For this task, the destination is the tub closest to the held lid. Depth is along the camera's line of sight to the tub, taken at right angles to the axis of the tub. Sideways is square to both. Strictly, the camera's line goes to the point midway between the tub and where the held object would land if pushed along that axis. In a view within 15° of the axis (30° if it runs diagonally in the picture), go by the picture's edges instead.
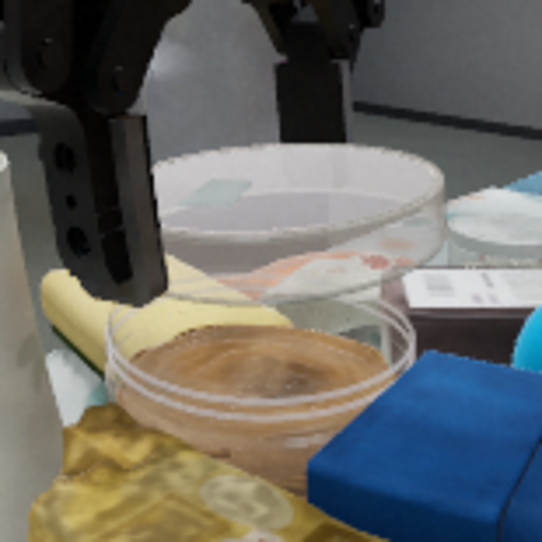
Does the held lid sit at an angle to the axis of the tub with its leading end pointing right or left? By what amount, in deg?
Right, 6°

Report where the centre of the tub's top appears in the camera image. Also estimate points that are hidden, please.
(259, 325)

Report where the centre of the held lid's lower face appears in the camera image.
(279, 237)

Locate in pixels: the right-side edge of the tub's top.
(414, 326)

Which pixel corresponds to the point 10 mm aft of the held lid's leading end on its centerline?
(275, 198)

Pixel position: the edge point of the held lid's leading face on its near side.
(283, 305)

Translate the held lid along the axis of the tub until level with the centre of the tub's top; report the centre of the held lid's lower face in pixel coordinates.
(280, 329)

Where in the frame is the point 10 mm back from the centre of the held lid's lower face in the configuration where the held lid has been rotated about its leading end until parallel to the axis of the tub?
(279, 197)
